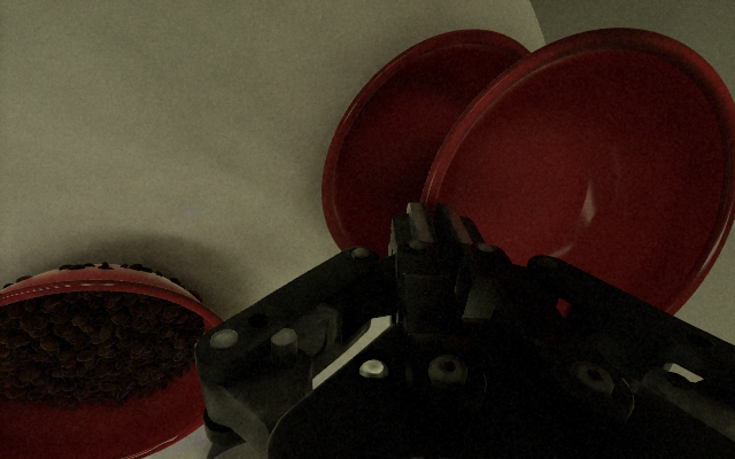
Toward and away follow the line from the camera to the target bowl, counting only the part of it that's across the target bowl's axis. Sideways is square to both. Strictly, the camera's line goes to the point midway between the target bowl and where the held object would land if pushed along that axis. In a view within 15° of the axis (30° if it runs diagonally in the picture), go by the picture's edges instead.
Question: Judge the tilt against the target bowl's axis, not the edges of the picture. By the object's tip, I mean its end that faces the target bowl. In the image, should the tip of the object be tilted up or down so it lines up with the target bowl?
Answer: up
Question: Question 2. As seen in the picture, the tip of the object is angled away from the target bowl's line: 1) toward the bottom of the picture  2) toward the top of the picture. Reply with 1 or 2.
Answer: 1
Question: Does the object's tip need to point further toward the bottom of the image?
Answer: No
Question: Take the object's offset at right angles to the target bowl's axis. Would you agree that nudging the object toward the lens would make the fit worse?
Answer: No
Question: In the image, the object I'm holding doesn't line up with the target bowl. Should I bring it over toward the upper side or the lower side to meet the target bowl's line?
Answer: lower
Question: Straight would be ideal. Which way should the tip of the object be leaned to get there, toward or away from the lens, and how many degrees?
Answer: Toward the lens, 20.2°
